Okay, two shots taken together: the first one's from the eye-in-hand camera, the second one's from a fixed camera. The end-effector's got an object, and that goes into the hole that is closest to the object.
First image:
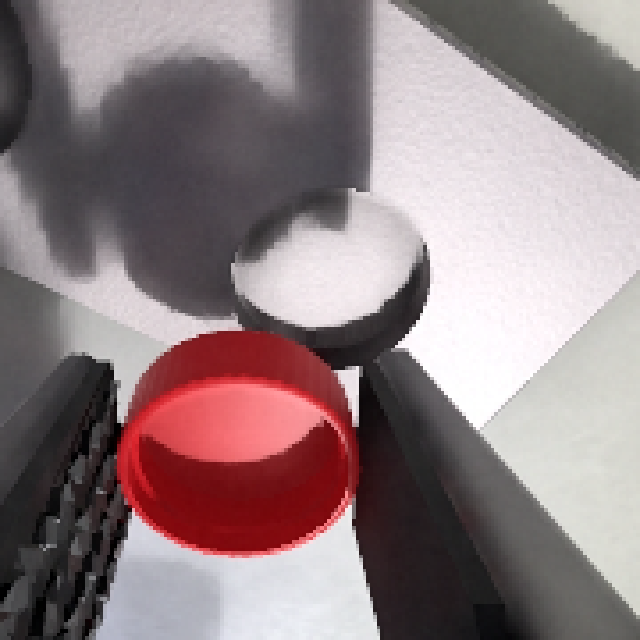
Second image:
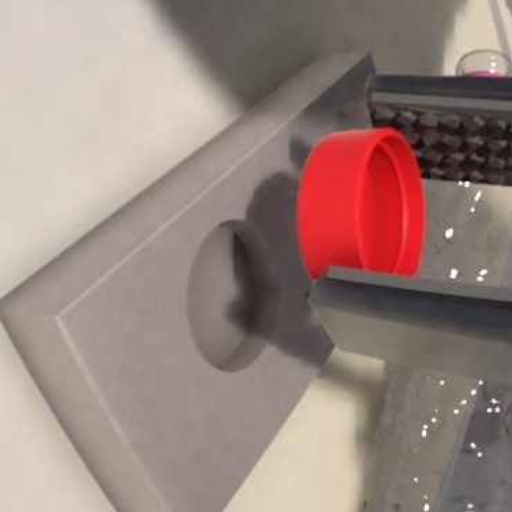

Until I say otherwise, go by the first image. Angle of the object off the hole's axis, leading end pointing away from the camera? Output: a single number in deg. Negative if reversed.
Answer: 0
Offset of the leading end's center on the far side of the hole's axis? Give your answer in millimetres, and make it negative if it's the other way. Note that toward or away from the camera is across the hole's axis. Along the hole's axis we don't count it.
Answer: 8
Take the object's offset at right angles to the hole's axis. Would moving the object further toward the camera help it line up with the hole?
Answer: Yes
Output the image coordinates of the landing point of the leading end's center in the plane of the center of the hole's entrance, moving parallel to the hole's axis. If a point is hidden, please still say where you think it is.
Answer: [245, 334]
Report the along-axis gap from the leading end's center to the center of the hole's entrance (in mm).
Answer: 23 mm
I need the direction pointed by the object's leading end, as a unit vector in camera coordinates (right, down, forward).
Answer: [0.01, -0.62, 0.79]
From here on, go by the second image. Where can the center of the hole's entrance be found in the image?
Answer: [237, 295]
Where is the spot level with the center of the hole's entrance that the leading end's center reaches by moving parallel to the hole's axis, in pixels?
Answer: [234, 218]
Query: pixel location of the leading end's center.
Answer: [337, 216]
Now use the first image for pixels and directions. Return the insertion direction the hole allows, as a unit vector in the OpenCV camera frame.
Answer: [0.03, -0.62, 0.78]
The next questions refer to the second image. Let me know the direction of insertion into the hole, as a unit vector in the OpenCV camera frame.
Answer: [-0.84, 0.11, 0.54]
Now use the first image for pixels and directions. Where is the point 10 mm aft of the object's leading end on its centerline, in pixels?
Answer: [238, 469]
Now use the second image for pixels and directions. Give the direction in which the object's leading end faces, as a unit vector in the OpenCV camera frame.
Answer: [-0.84, 0.09, 0.54]
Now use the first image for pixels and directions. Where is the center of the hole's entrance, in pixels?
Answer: [329, 288]
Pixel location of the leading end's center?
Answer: [240, 421]
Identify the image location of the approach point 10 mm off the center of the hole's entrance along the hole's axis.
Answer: [334, 320]
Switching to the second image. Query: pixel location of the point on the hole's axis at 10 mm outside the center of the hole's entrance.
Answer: [279, 298]
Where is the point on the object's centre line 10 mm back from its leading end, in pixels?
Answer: [387, 215]
